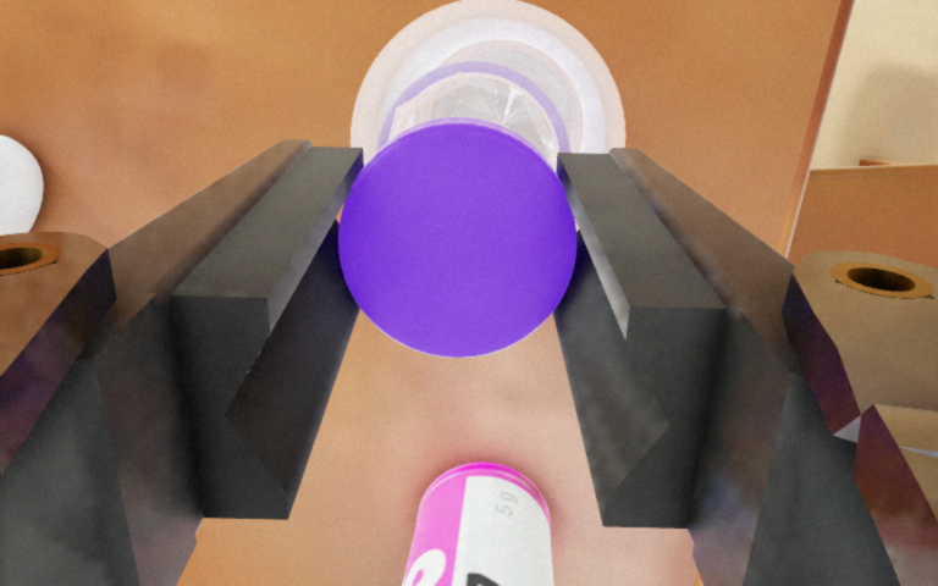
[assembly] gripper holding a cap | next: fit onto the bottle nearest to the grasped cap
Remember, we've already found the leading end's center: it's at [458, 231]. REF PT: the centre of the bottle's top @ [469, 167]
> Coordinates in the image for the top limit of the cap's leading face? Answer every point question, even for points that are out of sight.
[458, 117]
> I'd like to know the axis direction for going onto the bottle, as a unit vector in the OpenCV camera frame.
[0.06, -0.25, 0.97]
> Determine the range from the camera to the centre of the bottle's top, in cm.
11.0 cm
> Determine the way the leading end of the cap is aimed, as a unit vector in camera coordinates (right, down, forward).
[0.00, -0.26, 0.97]
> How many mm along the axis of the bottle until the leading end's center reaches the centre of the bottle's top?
Hard to tell from nearly end-on: about 0 to 9 mm. A look from the side would settle it.
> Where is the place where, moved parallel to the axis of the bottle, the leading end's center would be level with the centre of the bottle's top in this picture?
[460, 227]
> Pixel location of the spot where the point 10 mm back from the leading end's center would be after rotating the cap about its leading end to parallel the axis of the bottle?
[453, 244]
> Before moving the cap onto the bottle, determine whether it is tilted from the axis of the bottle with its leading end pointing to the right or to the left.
Left
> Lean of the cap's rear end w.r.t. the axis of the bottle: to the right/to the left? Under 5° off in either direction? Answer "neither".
neither
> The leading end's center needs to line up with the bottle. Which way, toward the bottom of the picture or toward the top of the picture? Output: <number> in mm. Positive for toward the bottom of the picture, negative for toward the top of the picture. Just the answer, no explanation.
-9
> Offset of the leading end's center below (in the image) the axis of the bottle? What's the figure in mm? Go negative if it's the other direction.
9
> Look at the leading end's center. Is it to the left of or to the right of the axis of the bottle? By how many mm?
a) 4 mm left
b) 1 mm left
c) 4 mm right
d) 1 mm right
b
